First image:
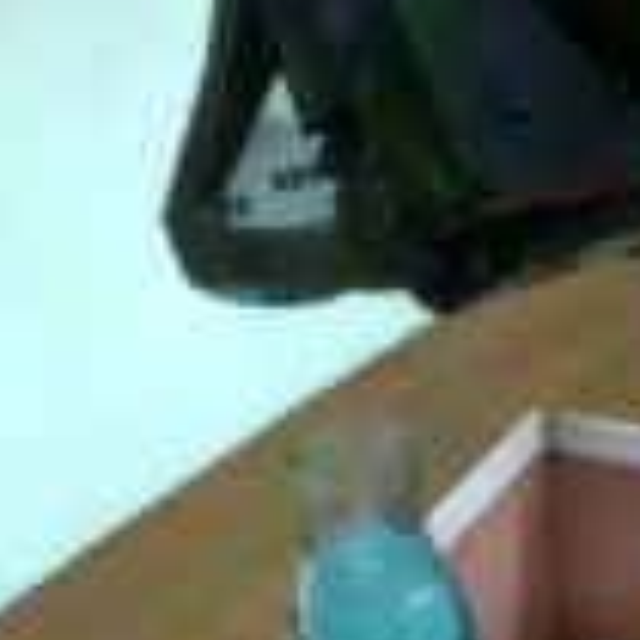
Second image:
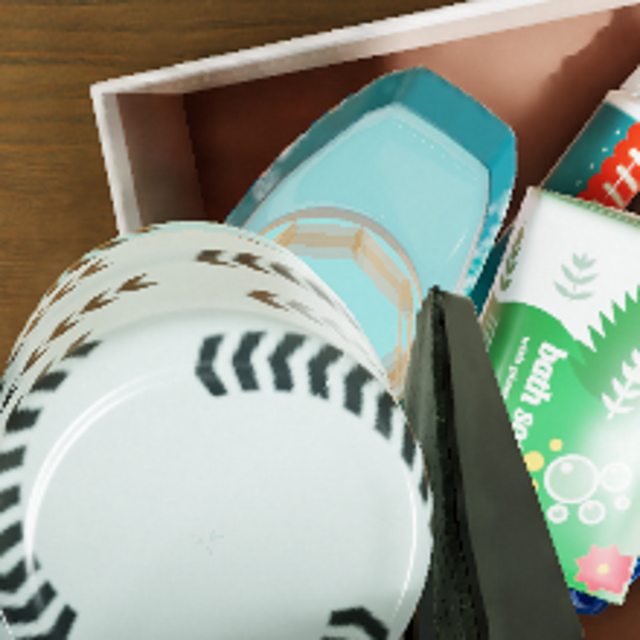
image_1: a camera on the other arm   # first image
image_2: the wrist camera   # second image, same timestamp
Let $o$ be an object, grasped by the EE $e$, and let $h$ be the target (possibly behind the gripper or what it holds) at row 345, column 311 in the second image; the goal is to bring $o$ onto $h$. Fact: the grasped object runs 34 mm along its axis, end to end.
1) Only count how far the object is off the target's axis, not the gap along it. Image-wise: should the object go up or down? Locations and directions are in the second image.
Down
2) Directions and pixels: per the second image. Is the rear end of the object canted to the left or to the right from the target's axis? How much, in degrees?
Right, 12°
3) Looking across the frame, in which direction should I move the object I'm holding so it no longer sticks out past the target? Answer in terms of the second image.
To the right.
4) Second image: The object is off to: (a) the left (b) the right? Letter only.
a
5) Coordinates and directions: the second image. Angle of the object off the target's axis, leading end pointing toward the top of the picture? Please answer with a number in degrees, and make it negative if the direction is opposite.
3
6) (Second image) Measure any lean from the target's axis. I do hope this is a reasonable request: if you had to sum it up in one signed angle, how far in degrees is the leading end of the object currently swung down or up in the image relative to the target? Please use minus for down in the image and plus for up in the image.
+3°
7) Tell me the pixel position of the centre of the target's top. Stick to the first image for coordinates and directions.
(351, 445)
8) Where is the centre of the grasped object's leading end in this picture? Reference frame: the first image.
(274, 280)
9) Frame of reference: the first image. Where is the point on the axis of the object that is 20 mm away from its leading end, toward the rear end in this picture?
(278, 174)
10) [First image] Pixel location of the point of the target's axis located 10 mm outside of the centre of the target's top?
(343, 401)
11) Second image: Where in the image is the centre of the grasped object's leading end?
(189, 391)
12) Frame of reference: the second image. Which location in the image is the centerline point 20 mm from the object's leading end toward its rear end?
(198, 468)
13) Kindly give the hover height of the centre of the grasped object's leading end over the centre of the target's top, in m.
0.0390 m
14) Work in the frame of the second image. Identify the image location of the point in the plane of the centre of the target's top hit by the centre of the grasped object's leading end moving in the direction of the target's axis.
(240, 315)
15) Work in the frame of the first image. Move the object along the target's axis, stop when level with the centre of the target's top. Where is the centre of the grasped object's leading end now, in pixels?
(307, 461)
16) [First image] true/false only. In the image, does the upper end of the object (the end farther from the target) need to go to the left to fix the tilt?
true
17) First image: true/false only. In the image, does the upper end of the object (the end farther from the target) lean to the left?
false
